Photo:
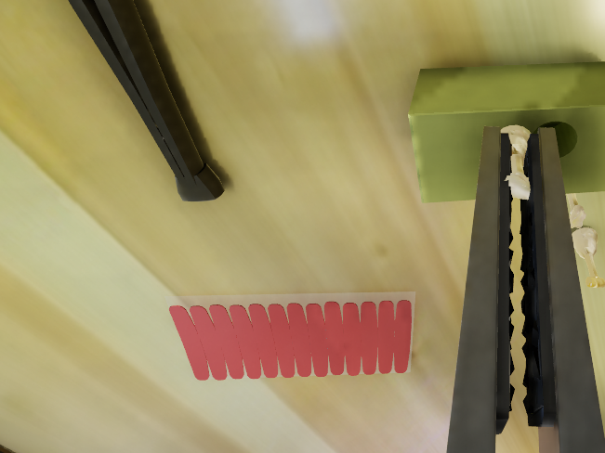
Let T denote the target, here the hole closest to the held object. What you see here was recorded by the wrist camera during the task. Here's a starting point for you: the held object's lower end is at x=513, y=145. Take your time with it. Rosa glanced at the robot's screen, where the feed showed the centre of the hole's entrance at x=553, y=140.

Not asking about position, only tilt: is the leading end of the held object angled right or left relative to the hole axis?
left

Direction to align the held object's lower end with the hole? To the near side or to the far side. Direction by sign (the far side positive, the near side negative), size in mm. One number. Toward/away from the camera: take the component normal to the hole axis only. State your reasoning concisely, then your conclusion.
Leading end at x=513, y=145, hole at x=553, y=140
Gap along the axis ≈ 4.1 mm
Pushed straight in, it lands at x=512, y=135
Its miss has a component of 11.9 px to the near side
Scale that way ≈ 2.7 px/mm
Offset = 11.9 / 2.7 = 4.4 mm
Final answer: 4.4

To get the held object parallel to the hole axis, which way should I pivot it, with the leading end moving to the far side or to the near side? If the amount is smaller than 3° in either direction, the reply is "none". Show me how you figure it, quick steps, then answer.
If it were straight, the held object would be seen about 41° from end-on
It's seen about 24° from end-on
Its back end leans 41 - 24 = 17° to the near side, so its leading end points to the far side
Final answer: near side

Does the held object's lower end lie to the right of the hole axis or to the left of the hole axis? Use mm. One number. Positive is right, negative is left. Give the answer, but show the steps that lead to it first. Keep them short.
Leading end at x=513, y=145, hole at x=553, y=140
Gap along the axis ≈ 4.1 mm
Pushed straight in, it lands at x=512, y=135
Its miss has a component of 39.6 px left
Scale that way ≈ 3.45 px/mm
Offset = 39.6 / 3.45 = 11.5 mm
Final answer: -11.5

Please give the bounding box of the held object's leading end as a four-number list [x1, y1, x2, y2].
[492, 124, 535, 165]

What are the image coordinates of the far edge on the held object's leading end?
x=517, y=165

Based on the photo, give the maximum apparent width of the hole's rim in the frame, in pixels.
48 px

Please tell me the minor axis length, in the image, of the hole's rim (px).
37 px

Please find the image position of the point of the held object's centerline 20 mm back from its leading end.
x=518, y=182
